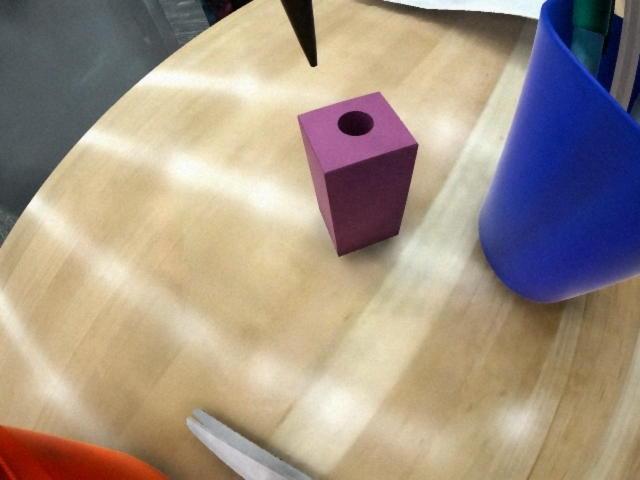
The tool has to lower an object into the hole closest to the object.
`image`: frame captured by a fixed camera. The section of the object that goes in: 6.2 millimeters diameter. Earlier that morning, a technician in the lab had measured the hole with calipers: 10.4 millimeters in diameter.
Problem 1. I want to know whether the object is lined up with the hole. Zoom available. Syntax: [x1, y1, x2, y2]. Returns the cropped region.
[210, 0, 500, 290]
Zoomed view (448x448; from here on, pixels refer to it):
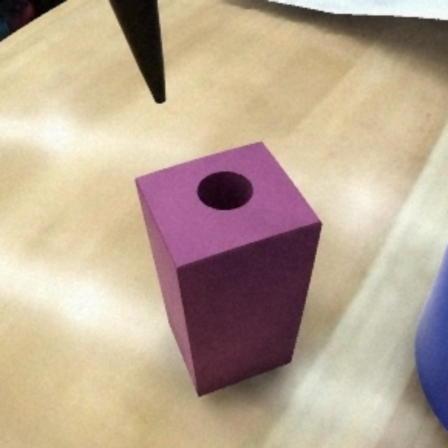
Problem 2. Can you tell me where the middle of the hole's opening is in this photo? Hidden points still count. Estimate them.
(225,190)
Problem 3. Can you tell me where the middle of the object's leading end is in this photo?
(160,100)
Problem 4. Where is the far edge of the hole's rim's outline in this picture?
(222,171)
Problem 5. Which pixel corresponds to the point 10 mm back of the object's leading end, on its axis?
(145,43)
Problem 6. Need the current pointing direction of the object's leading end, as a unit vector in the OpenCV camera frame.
[0.17, 0.32, 0.93]
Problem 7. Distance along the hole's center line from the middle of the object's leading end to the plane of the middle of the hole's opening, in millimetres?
25.5 mm
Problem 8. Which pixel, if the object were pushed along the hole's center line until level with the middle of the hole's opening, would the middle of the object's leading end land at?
(179,218)
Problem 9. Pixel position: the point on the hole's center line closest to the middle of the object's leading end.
(218,72)
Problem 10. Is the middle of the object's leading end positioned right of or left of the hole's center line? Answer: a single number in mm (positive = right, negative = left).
-8.7
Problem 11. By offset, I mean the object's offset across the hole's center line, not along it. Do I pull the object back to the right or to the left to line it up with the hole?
right
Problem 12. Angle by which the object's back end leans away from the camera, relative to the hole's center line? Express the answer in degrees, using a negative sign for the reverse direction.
-6
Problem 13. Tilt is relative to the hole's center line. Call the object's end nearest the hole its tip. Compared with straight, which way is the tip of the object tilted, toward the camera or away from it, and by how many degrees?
Away from the camera, 6°
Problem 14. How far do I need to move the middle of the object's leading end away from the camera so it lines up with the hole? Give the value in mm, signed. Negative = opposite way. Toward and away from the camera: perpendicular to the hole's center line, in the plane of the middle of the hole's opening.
+6.3
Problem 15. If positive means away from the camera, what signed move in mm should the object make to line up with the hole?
+6.3 mm
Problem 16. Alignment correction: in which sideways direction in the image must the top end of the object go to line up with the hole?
Right
